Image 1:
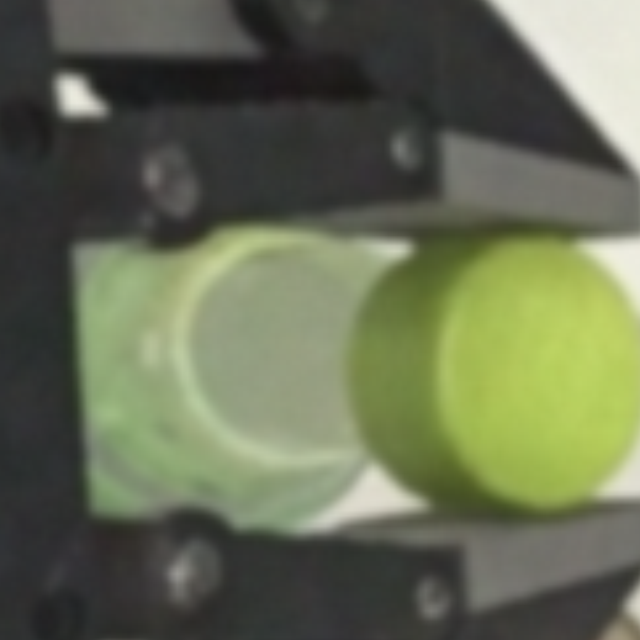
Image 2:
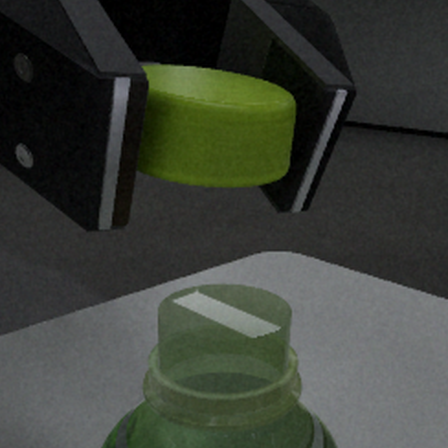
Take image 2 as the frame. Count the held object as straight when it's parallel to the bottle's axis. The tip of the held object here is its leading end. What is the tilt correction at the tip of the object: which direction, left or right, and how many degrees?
Right, 4.1°
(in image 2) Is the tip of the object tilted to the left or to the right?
The tip is tilted to the left.
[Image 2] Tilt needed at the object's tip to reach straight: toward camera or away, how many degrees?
Toward, 8.8°
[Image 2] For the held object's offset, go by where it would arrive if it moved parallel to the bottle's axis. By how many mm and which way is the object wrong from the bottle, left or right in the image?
4.7 mm left
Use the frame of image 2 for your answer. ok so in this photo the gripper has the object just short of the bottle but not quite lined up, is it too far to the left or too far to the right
too far to the left
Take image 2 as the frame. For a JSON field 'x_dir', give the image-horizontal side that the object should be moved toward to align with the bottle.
right
